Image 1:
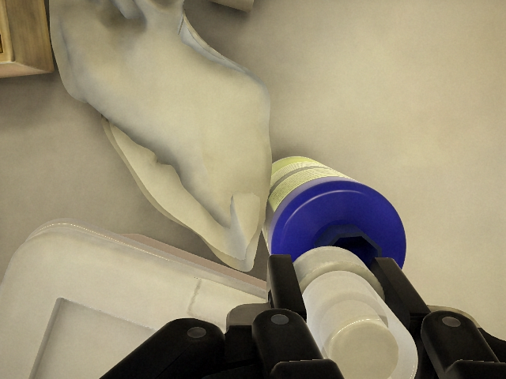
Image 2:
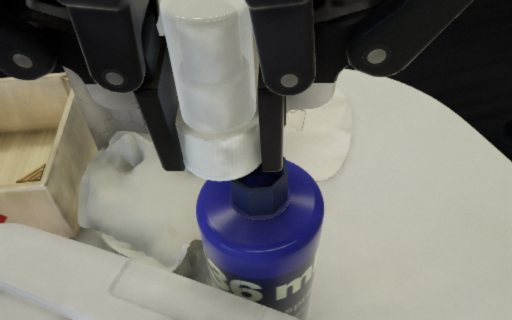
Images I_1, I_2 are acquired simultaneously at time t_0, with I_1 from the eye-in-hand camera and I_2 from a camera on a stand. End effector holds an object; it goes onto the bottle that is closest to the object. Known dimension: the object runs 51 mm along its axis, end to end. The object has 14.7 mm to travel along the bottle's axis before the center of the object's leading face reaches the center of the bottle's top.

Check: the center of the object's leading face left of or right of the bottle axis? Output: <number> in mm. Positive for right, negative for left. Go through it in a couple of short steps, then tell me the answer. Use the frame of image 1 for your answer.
Leading end at (327, 289), bottle at (351, 262)
Gap along the axis ≈ 14.7 mm
Pushed straight on, it lands at (319, 276)
Its miss has a component of 32.4 px left
Scale that way ≈ 2.96 px/mm
Offset = 32.4 / 2.96 = 10.9 mm
Final answer: -10.9

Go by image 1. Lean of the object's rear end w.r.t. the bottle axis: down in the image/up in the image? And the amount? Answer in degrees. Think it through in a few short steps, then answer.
Leading end at (327, 289)
50 mm back along its center line: (368, 362)
If it were straight, that would be at (369, 360)
The difference has a component of 1.5 px down in the image
At about 4.36 px/mm, that's 1.5 / 4.36 = 0.3 mm
Its rear end leans asin(0.3 / 50) = 0° that way
Final answer: 0 deg

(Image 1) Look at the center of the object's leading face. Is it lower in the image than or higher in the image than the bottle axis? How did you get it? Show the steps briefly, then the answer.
Leading end at (327, 289), bottle at (351, 262)
Gap along the axis ≈ 14.7 mm
Pushed straight on, it lands at (319, 276)
Its miss has a component of 13.0 px down in the image
Scale that way ≈ 2.9 px/mm
Offset = 13.0 / 2.9 = 4.5 mm
Final answer: lower
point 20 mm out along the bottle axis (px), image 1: (367, 280)
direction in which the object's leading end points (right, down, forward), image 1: [-0.05, -0.13, 0.99]
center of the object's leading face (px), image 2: (224, 149)
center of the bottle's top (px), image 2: (258, 168)
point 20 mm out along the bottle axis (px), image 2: (256, 126)
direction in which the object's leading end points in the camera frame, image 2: [0.03, 0.68, 0.73]
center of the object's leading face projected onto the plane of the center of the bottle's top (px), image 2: (227, 178)

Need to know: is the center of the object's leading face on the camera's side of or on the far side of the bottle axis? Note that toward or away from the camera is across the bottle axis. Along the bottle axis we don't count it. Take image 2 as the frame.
camera's side

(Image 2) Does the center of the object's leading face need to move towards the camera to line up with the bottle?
no
